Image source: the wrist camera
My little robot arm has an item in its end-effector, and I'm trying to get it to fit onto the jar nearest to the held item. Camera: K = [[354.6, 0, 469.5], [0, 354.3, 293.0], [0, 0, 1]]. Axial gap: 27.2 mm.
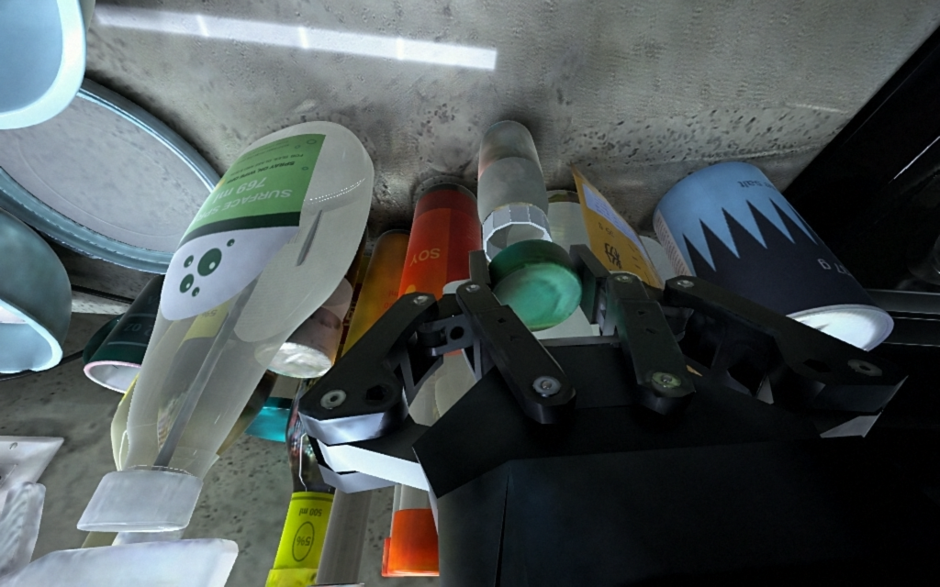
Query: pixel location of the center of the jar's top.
(517,247)
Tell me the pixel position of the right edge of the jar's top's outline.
(551,242)
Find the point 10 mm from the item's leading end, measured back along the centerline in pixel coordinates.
(531,290)
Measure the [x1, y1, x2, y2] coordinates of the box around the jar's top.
[483, 221, 551, 270]
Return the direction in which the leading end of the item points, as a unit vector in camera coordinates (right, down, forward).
[-0.05, -0.65, 0.76]
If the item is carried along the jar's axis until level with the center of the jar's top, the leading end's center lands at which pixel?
(523,236)
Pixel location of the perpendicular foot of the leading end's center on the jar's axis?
(521,287)
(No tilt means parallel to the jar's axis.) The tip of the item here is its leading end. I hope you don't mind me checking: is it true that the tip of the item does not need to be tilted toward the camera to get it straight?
No
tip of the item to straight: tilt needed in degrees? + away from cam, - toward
-10.5°
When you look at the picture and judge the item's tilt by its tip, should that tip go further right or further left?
The tip should go further right.
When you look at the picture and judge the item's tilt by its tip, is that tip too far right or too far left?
The tip is too far left.
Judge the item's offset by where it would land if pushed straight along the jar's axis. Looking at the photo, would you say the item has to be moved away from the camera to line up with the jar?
Yes
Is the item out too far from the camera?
No
